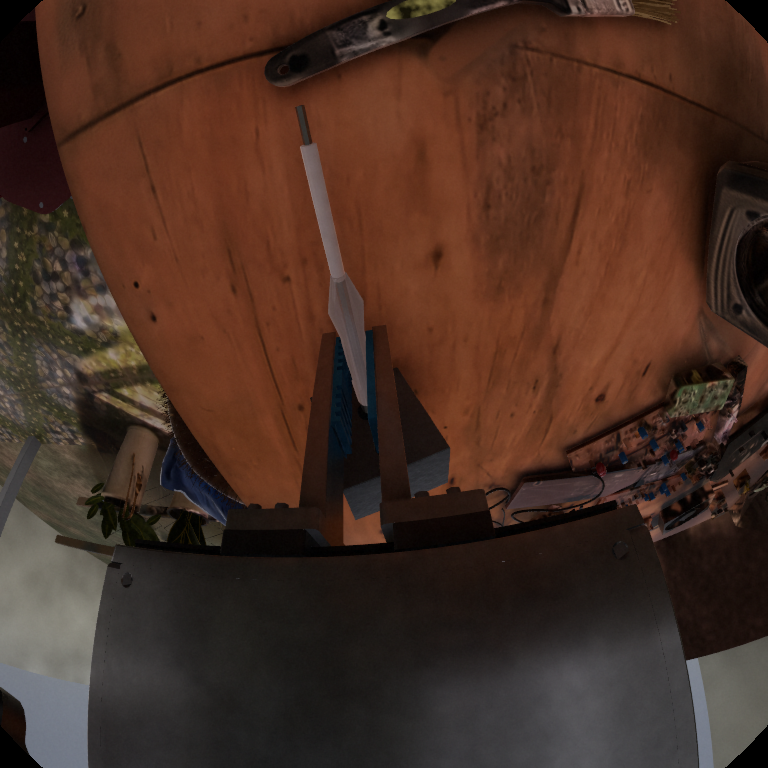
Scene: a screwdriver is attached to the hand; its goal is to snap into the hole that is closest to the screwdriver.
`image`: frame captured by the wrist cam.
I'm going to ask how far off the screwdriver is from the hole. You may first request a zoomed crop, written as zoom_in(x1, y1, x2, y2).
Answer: zoom_in(330, 360, 430, 460)
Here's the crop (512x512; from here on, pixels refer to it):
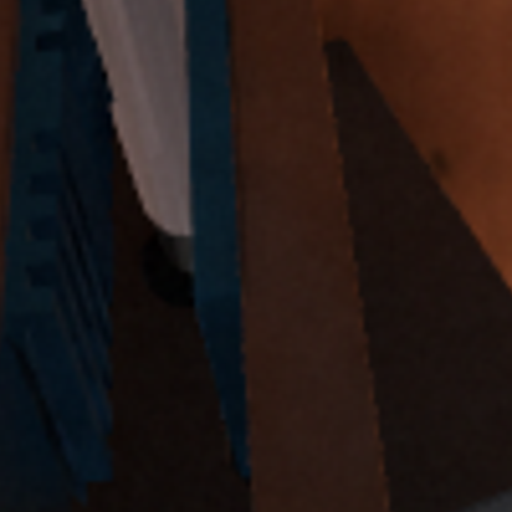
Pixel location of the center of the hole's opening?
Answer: (204, 257)
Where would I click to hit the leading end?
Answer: (207, 240)
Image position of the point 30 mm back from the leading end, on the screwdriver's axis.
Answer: (155, 32)
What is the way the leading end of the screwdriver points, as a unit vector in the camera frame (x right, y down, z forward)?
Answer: [0.12, 0.64, 0.76]
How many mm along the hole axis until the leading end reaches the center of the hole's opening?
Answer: 3 mm
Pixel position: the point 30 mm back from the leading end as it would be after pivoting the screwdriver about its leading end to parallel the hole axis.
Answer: (160, 7)
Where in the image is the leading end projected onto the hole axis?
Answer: (200, 238)
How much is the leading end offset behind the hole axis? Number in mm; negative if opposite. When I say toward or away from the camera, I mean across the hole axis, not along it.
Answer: 0
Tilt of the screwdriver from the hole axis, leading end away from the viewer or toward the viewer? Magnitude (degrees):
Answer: away, 5.5 degrees
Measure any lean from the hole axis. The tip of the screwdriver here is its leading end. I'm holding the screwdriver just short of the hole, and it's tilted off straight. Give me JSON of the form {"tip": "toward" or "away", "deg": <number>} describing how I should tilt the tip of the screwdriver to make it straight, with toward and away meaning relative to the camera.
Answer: {"tip": "toward", "deg": 5.5}
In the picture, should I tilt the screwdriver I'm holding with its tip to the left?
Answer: Yes
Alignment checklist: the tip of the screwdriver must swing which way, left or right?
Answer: left
